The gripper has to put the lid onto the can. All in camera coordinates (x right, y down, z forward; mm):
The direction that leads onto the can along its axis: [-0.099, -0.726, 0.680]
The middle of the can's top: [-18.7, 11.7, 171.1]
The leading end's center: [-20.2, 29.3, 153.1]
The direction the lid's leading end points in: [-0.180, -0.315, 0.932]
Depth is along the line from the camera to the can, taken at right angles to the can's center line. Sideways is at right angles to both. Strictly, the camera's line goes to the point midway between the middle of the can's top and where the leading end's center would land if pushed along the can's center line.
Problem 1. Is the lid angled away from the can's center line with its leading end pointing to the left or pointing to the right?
Left

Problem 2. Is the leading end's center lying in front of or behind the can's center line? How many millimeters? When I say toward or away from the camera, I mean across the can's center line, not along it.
In front, 0.8 mm

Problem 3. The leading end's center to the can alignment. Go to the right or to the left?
Right

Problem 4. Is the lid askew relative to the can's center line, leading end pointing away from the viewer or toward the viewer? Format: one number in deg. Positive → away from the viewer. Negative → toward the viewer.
28
